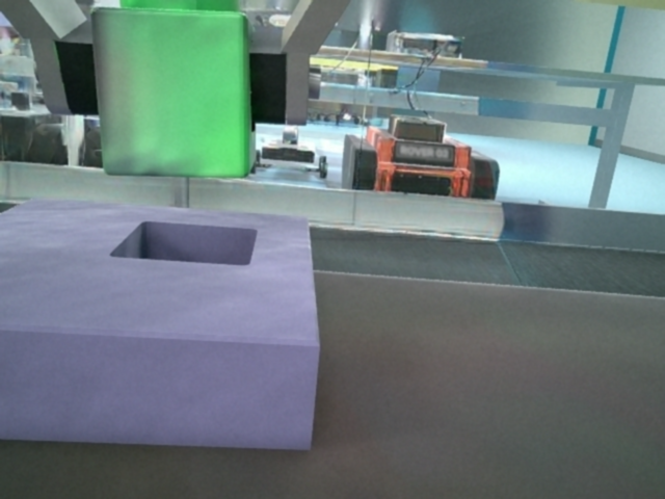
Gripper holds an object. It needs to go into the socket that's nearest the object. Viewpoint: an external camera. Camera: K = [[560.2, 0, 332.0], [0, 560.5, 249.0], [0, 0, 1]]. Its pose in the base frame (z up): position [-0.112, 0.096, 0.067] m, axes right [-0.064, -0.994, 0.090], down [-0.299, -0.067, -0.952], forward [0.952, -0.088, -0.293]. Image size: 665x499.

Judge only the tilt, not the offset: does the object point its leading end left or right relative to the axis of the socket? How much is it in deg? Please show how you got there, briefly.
Leading end at (188, 167)
30 mm back along its center line: (182, 39)
If it were straight, that would be at (190, 39)
The difference has a component of 7.3 px left
At about 4.46 px/mm, that's 7.3 / 4.46 = 1.6 mm
Its back end leans asin(1.6 / 30) = 3° that way, so its leading end points right
=> Right, 3°
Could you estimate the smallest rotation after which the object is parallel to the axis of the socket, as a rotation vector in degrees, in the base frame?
[3, -1, 0]
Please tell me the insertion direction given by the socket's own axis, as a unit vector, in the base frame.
[0.00, 0.00, -1.00]
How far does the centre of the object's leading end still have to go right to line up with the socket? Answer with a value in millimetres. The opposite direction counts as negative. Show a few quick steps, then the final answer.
Leading end at (188, 167), socket at (191, 241)
Gap along the axis ≈ 20.1 mm
Pushed straight in, it lands at (187, 245)
Its miss has a component of 4.2 px left
Scale that way ≈ 3.94 px/mm
Offset = 4.2 / 3.94 = 1.1 mm
=> 1.1
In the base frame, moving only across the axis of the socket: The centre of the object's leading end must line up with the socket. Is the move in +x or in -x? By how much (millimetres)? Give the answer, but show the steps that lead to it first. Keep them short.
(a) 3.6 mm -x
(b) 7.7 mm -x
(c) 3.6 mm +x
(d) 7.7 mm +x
Move right ≈ 1.1 mm, along [0.17, -0.99, 0.00]
Move away from the camera ≈ 3.4 mm, along [0.99, 0.17, 0.00]
x: 1.1 × 0.17 + 3.4 × 0.99 = 3.6 mm
=> c
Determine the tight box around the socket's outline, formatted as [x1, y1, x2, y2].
[106, 221, 258, 266]
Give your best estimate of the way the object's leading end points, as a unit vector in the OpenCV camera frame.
[-0.03, 0.96, 0.28]
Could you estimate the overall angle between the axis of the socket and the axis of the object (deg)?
3°
